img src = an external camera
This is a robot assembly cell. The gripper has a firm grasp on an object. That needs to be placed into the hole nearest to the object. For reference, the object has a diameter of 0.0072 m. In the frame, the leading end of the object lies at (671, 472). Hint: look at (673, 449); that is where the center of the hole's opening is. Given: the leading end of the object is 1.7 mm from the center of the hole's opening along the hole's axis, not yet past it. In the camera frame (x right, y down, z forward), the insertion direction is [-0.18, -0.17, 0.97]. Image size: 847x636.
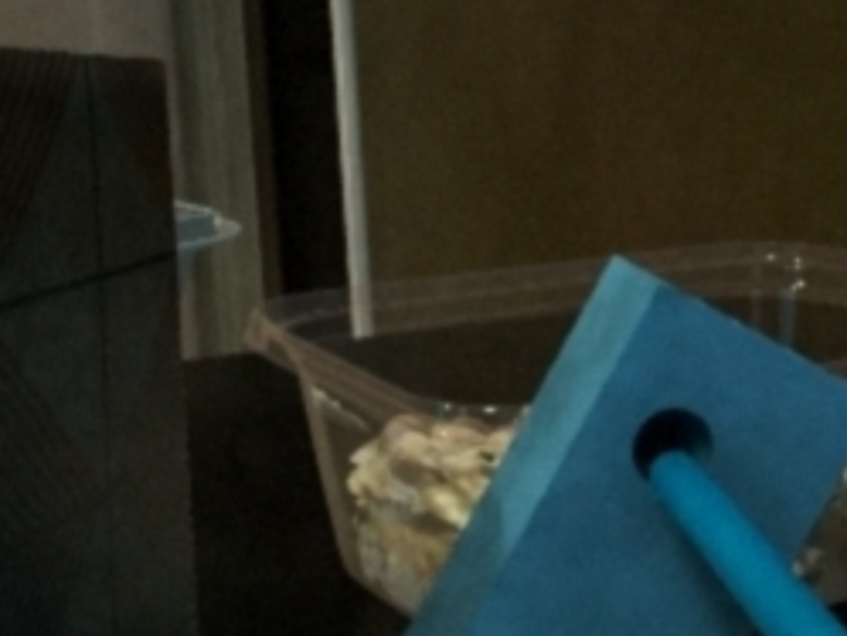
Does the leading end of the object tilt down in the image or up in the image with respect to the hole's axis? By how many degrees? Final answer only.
3° up
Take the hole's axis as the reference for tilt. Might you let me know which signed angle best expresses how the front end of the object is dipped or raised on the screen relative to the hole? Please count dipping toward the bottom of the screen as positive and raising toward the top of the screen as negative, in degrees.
-3°
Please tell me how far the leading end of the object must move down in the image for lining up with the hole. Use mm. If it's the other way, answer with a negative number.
-3.0
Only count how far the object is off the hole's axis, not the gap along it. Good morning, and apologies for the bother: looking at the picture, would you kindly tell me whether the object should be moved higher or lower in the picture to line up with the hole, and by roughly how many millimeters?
Higher, by 3.0 mm
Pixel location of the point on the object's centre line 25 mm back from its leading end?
(723, 535)
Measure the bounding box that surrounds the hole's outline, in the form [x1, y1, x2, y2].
[632, 408, 713, 489]
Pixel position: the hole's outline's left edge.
(632, 451)
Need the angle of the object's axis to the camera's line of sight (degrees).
24
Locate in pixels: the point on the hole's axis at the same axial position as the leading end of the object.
(676, 452)
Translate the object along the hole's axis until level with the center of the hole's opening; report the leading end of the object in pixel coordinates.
(668, 469)
